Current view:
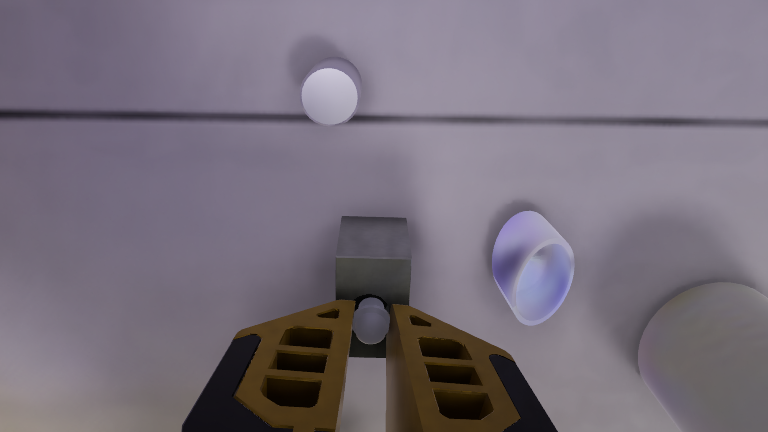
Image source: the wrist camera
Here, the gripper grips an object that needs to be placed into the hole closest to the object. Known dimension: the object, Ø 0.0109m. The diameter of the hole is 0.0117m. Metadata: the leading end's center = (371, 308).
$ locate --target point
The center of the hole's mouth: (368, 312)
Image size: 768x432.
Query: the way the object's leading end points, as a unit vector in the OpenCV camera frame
[-0.01, -0.45, 0.89]

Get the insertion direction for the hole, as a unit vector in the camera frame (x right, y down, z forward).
[-0.01, -0.35, 0.94]

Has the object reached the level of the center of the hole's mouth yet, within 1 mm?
yes

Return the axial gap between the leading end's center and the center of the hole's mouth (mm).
0.6 mm

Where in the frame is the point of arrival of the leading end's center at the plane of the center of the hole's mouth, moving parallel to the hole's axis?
(371, 307)

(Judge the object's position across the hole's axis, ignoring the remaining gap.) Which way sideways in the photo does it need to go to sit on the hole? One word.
left

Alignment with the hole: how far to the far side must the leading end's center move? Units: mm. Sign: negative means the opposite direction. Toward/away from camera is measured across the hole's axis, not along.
1.7

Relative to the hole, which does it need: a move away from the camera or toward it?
away

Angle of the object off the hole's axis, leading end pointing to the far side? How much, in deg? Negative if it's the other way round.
-6

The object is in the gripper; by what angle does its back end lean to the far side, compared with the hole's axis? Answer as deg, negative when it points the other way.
6
